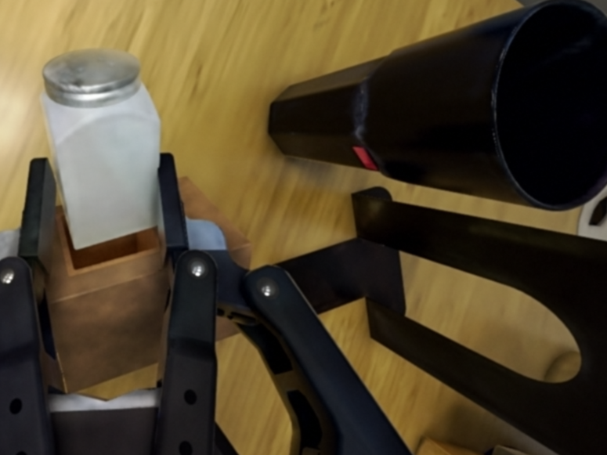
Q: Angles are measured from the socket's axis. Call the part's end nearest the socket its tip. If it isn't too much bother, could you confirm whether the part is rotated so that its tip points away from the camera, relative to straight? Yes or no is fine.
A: Yes
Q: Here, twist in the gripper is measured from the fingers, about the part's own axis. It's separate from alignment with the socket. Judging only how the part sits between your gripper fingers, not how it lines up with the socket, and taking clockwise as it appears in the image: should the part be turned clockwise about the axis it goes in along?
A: Yes
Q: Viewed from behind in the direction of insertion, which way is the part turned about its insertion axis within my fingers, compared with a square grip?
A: Anticlockwise
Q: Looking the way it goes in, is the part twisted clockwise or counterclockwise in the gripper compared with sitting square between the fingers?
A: It's twisted counterclockwise in the gripper.
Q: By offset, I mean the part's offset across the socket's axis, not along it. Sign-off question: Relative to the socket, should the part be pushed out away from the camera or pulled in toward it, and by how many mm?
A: In toward the camera, 2.5 mm
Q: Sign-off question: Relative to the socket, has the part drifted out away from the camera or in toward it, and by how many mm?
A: Out away from the camera, 2.5 mm
